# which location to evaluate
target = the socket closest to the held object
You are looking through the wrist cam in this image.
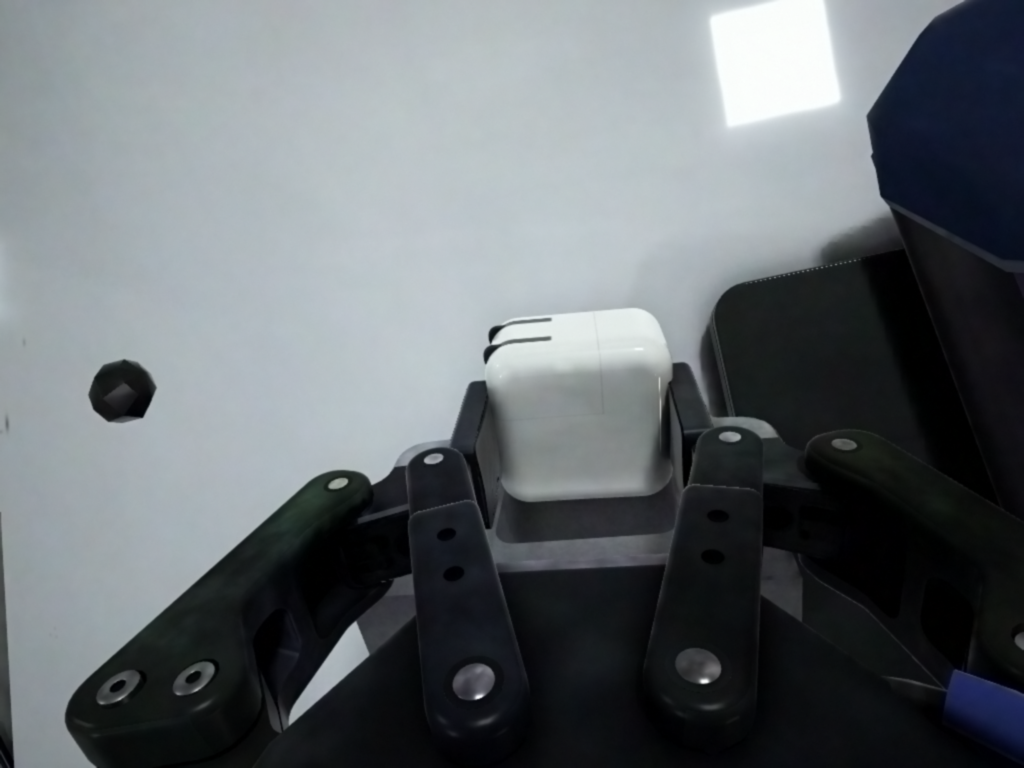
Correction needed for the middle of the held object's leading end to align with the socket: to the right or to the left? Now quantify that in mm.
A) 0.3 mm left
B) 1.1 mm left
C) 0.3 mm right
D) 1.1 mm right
B
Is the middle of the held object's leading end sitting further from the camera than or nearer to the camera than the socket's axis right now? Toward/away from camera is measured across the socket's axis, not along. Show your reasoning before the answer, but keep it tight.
Leading end at x=585, y=475, socket at x=585, y=500
Gap along the axis ≈ 1.8 mm
Pushed straight in, it lands at x=586, y=480
Its miss has a component of 19.6 px further from the camera
Scale that way ≈ 2.14 px/mm
Offset = 19.6 / 2.14 = 9.2 mm
Final answer: further
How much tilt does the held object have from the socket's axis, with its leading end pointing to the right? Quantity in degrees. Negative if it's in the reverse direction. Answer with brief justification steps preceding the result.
Leading end at x=585, y=475
30 mm back along its center line: x=578, y=380
If it were straight, that would be at x=569, y=381
The difference has a component of 8.5 px to the right
At about 3.85 px/mm, that's 8.5 / 3.85 = 2.2 mm
Its back end leans asin(2.2 / 30) = 4° that way, so its leading end points to the left
Final answer: -4
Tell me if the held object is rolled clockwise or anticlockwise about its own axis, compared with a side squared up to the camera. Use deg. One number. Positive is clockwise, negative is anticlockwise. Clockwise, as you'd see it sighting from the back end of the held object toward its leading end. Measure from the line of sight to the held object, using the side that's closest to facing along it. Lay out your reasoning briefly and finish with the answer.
Across its leading end, its midline runs from x=517, y=479 to x=655, y=471
Square to the camera, that would run from x=517, y=479 to x=655, y=471
So it's rolled about 0°
Final answer: 0
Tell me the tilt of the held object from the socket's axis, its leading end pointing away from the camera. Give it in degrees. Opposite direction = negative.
+1
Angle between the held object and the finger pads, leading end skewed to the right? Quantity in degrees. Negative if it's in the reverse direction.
-1
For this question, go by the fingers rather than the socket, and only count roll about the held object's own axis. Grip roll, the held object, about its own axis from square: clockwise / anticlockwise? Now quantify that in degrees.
1 deg anticlockwise
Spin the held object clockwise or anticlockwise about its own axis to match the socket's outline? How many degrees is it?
3 deg clockwise
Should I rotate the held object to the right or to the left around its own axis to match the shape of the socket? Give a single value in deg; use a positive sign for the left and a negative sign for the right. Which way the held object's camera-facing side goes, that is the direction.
+3
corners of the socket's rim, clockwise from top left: x=507, y=475, x=669, y=461, x=682, y=532, x=492, y=545
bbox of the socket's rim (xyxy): [492, 461, 682, 545]
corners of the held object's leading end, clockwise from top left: x=519, y=455, x=649, y=446, x=662, y=499, x=514, y=507
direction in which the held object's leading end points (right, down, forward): [0.12, 0.89, 0.45]
